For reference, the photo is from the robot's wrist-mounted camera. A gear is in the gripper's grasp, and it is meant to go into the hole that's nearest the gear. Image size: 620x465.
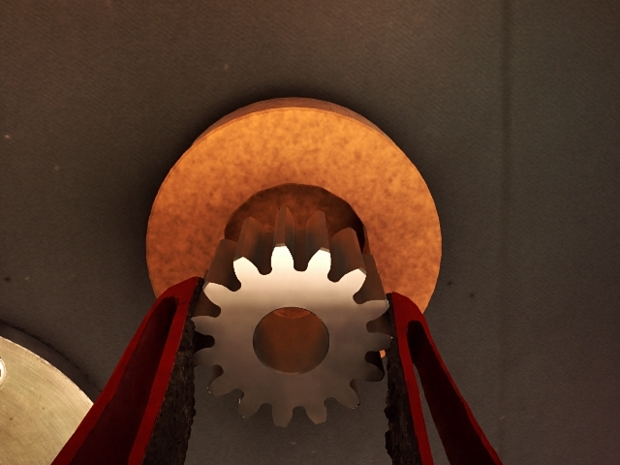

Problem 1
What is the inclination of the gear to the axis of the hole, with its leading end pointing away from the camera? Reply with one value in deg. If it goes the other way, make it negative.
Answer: -1

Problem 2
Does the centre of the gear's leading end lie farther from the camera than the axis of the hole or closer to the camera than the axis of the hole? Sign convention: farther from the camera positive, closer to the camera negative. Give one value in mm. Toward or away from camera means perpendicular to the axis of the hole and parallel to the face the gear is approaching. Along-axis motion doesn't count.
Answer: -3

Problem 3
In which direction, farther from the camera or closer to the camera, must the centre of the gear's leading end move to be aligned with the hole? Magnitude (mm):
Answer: Farther, 3 mm
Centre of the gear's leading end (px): [292, 289]
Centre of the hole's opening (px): [294, 257]
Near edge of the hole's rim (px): [293, 182]
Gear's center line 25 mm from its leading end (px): [291, 340]
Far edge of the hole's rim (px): [296, 326]
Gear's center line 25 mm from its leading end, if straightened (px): [292, 338]
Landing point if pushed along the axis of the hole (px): [291, 246]
